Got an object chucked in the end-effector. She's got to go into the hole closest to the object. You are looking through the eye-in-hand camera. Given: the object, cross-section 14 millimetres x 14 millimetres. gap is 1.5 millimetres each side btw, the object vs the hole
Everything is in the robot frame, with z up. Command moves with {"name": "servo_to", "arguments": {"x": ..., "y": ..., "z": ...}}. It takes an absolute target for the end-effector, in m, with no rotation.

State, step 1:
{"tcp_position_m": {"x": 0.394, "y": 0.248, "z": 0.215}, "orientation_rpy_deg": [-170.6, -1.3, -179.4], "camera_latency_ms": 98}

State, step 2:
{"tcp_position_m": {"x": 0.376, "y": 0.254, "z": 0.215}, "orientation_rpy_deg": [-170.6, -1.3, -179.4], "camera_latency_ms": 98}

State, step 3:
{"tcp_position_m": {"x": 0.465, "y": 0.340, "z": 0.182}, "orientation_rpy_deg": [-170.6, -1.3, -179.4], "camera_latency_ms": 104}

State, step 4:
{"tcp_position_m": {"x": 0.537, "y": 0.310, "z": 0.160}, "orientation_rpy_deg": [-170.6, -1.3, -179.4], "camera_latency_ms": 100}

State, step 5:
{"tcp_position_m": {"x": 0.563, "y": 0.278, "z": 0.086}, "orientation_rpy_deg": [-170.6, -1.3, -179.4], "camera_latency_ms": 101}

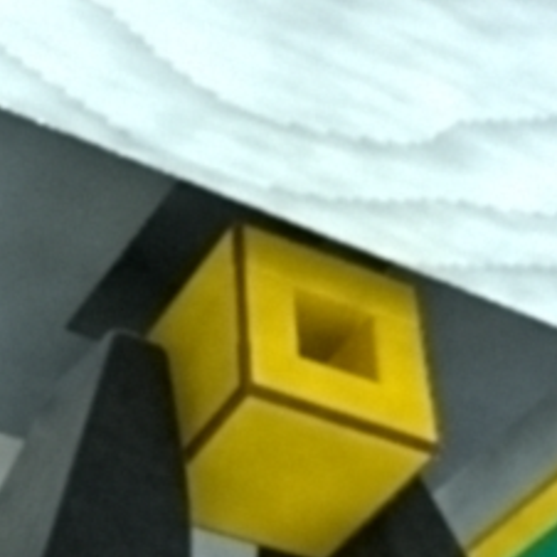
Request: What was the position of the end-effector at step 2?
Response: {"x": 0.376, "y": 0.254, "z": 0.215}
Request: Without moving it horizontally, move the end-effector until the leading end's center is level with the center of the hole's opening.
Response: {"name": "servo_to", "arguments": {"x": 0.563, "y": 0.278, "z": 0.082}}
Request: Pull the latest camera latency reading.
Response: 101 ms
